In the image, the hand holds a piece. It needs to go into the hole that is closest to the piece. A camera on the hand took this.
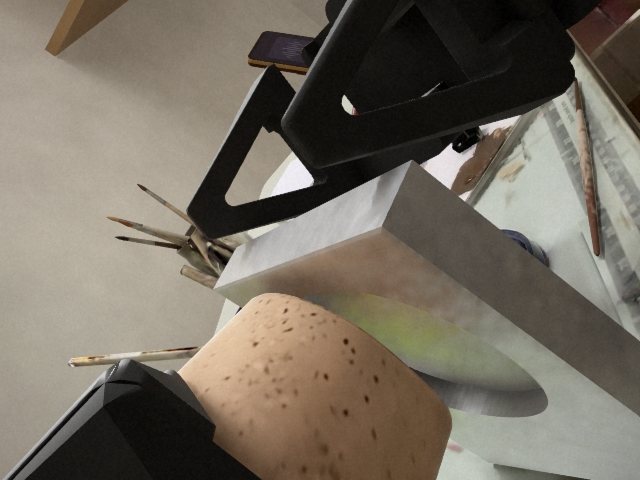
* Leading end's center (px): [347, 362]
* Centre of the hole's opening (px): [413, 359]
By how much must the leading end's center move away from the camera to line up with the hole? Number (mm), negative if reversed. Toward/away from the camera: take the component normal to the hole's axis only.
-1
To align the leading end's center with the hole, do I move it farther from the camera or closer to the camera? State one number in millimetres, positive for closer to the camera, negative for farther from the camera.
+1
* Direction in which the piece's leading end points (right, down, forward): [0.53, -0.74, 0.41]
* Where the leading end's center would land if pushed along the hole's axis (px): [358, 336]
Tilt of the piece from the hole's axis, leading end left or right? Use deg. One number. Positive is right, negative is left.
+8
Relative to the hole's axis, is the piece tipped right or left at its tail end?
Left
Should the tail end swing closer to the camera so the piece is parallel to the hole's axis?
No
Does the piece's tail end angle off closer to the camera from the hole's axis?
Yes
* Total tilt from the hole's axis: 8°
